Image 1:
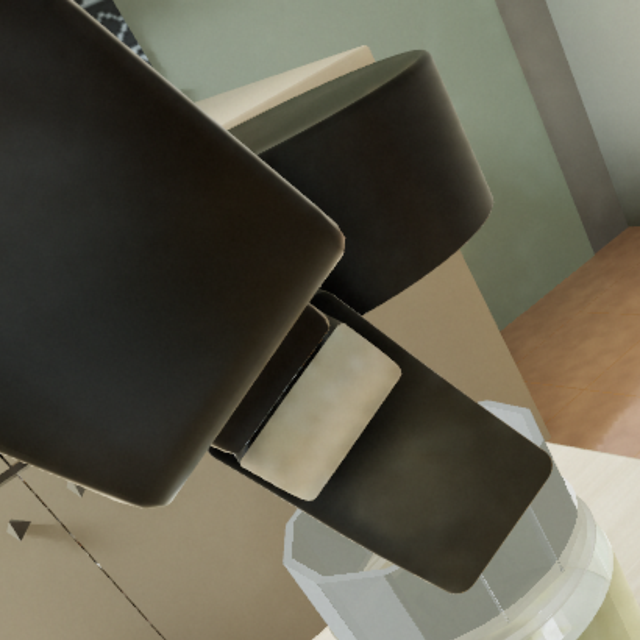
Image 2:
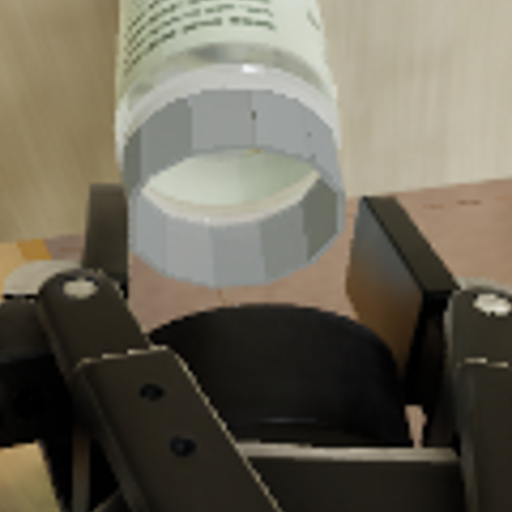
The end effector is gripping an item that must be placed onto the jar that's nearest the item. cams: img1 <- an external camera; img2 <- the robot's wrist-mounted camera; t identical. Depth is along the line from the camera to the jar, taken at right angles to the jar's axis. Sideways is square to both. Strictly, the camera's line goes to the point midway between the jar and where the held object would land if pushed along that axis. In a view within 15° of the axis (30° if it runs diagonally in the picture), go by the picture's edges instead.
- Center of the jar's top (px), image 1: (409, 483)
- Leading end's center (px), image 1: (330, 278)
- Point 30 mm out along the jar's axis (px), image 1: (306, 308)
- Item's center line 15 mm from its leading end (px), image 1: (271, 172)
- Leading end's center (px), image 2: (250, 384)
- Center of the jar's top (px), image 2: (234, 222)
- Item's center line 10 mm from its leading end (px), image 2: (256, 439)
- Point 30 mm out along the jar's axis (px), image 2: (246, 360)
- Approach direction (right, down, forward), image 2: [0.01, -0.73, 0.68]
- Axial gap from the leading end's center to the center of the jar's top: 31.5 mm
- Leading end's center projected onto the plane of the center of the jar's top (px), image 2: (236, 239)
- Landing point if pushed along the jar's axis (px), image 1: (434, 462)
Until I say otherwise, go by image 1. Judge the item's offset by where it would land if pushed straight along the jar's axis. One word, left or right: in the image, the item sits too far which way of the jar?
right
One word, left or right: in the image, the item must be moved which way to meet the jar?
left
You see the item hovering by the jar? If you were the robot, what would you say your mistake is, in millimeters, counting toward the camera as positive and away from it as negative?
-2.1 mm
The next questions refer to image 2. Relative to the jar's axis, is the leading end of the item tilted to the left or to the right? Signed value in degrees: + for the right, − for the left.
0
